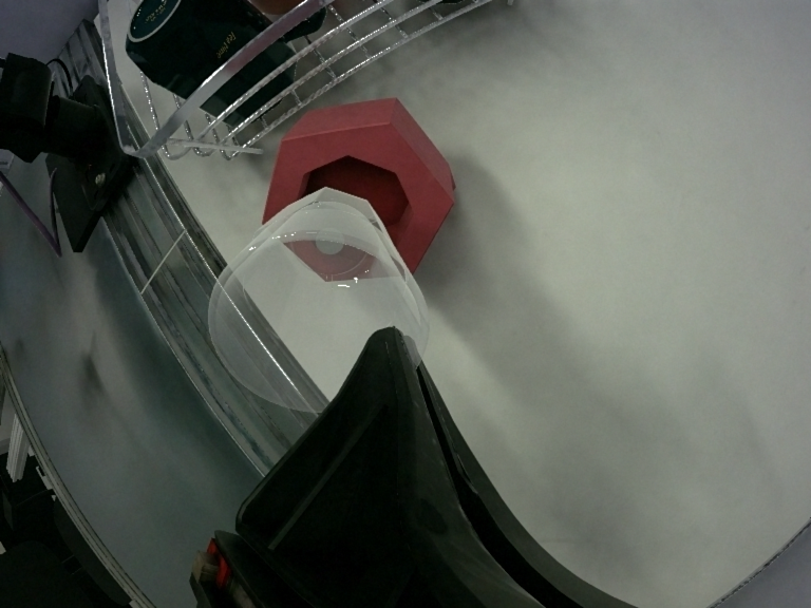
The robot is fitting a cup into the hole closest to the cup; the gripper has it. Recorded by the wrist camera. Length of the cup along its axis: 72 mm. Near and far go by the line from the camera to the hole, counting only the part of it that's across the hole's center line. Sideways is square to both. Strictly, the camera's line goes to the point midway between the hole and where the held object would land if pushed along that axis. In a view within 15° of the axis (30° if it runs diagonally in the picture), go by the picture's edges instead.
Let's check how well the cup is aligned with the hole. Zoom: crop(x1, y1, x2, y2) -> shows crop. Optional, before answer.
crop(170, 60, 590, 480)
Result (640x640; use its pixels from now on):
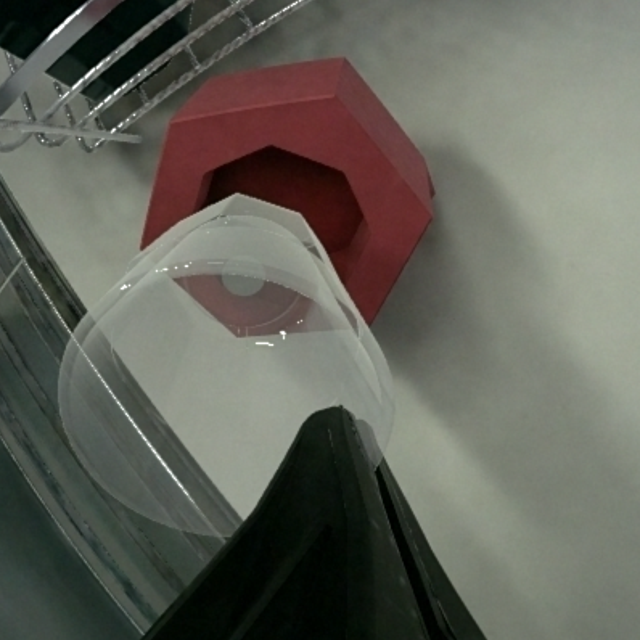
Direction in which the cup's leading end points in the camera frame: [-0.11, -0.54, 0.83]

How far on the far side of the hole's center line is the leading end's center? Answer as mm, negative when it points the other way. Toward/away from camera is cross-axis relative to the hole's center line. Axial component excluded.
9.8

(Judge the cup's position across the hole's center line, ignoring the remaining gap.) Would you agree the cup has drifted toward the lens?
No

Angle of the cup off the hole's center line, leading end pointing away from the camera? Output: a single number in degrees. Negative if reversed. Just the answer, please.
13.5

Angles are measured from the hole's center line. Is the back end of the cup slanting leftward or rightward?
It slants rightward.
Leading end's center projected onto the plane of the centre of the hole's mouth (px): [250, 252]
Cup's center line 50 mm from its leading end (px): [231, 362]
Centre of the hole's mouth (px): [277, 232]
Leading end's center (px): [244, 272]
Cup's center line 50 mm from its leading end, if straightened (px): [204, 397]
